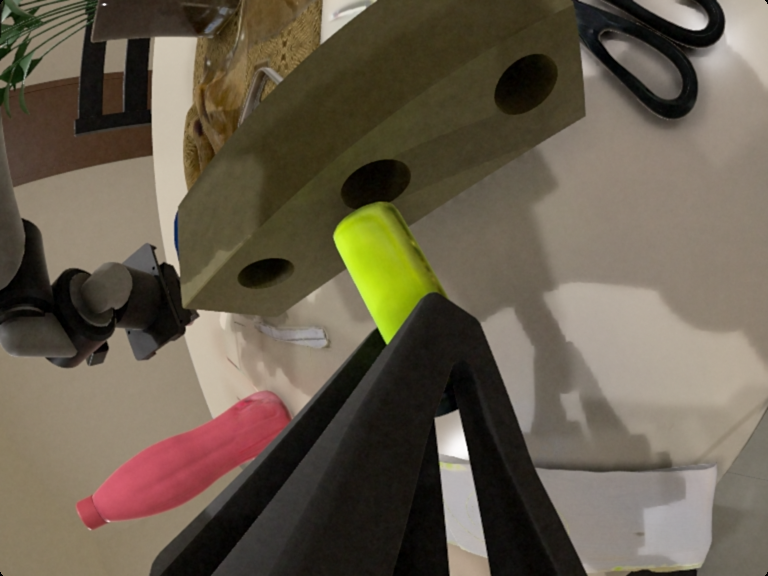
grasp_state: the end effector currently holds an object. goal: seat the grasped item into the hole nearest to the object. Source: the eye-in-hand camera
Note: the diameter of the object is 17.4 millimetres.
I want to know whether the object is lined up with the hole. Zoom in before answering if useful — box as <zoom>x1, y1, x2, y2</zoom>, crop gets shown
<zoom>130, 40, 570, 480</zoom>
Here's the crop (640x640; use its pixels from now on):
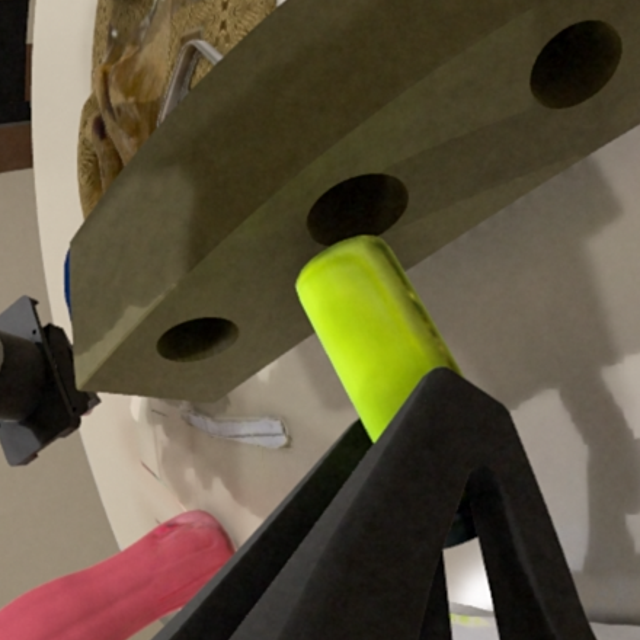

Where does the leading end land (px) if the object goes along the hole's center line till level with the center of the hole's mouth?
(327, 234)

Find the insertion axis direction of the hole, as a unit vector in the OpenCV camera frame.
[-0.34, -0.87, 0.35]

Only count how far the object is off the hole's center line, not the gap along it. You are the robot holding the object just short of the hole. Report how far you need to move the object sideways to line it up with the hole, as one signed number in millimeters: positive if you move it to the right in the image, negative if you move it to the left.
+6.4 mm

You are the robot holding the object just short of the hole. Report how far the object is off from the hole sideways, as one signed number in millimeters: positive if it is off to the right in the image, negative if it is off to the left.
-6.4 mm

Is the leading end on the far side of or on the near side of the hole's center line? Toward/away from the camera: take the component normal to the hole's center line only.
Far side

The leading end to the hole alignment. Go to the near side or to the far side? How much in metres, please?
Near side, 0.0022 m

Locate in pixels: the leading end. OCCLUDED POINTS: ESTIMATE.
(339, 263)

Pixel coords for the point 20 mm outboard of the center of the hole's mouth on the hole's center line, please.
(402, 308)

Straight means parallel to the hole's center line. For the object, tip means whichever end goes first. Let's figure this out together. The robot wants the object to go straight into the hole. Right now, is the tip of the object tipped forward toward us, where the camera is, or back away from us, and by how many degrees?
Forward toward us, 10 degrees.

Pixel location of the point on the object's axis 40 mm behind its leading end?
(455, 477)

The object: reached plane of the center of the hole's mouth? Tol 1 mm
No

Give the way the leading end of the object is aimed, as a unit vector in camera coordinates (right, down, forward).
[-0.46, -0.87, 0.19]

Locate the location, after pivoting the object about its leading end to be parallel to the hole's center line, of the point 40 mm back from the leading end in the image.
(430, 490)

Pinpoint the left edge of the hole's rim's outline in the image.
(308, 234)

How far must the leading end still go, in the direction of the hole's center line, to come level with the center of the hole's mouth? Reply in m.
0.0066 m

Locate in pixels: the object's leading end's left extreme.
(295, 287)

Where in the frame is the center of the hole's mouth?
(358, 212)
